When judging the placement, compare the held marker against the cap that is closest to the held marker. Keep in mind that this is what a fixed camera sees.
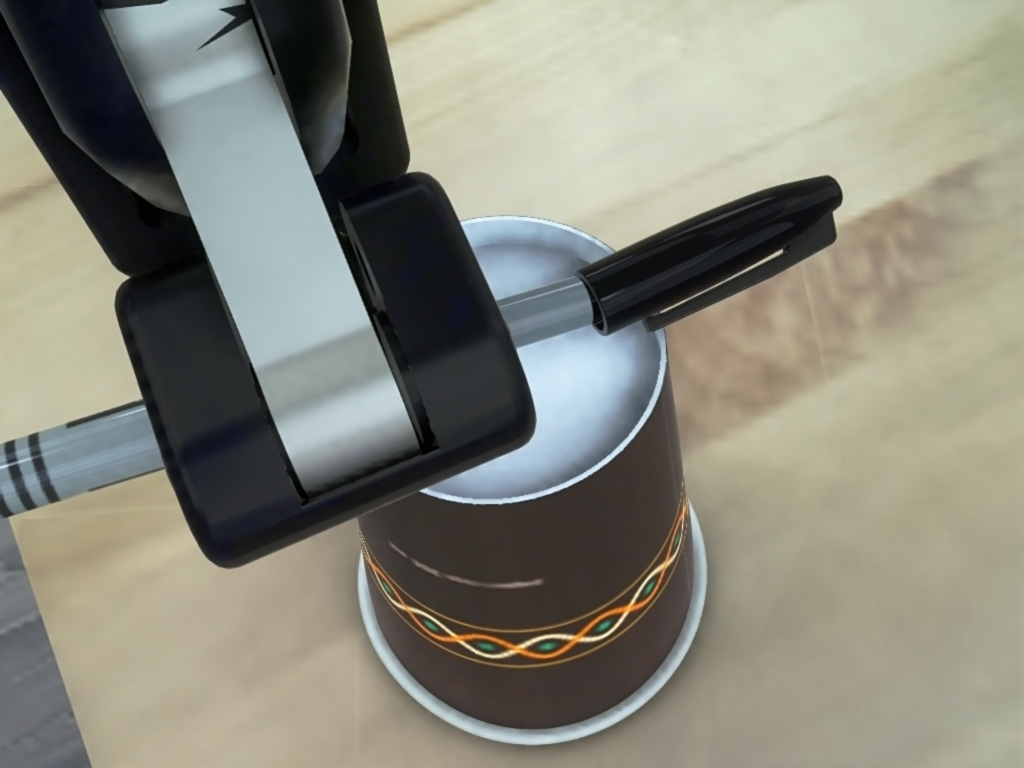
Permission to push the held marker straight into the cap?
Not yet. Swing the held marker's back end 7° down in the image and 4° away from the camera, pivoting on its leading end. Shift the held marker 1.1 mm down in the image and 3.0 mm away from the camera. Then guide it straight in.
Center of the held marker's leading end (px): (582,301)
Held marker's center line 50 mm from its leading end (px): (302,388)
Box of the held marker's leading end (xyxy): [571, 276, 593, 325]
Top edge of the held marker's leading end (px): (574,276)
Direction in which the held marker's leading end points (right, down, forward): [0.92, -0.30, 0.24]
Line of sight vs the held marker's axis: 72°
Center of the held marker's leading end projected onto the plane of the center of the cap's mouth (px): (591,296)
